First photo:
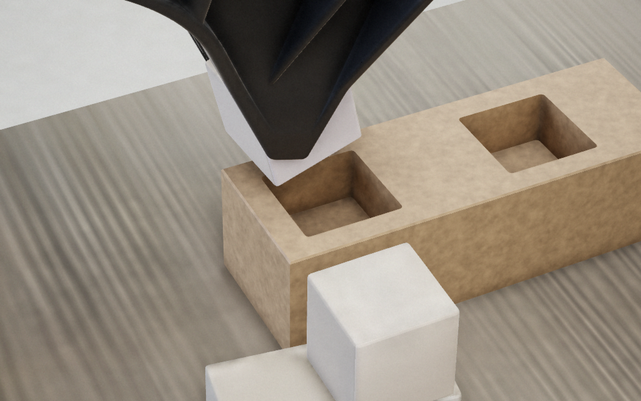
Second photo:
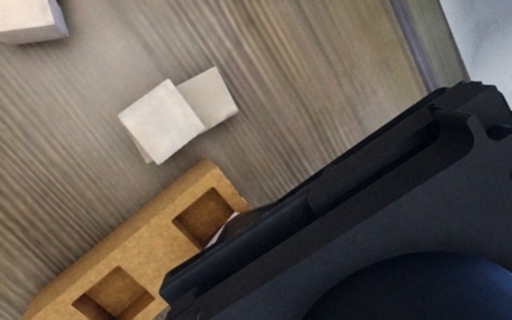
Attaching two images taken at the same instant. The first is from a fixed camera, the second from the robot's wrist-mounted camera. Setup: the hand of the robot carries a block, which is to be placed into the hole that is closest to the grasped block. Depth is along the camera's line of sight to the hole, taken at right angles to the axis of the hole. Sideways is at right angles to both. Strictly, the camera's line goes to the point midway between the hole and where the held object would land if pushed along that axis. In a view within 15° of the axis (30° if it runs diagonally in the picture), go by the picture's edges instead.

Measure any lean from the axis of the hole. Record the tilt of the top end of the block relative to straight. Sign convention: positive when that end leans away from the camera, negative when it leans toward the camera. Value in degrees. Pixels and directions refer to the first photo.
-11.0°
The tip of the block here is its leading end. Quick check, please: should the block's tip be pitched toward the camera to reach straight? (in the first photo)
Yes
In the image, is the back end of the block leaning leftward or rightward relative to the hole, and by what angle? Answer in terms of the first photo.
Leftward, 10.4°
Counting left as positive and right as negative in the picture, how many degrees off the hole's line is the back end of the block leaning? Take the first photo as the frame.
10.4°
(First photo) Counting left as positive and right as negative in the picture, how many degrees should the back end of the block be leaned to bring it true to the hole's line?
-10.4°
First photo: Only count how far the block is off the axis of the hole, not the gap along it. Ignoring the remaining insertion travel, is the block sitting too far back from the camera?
Yes.
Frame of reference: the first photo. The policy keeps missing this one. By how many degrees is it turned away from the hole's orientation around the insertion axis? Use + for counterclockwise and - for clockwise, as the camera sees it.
5.1°
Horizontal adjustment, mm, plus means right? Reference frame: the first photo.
11.0 mm
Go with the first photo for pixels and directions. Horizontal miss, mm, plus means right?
-11.0 mm
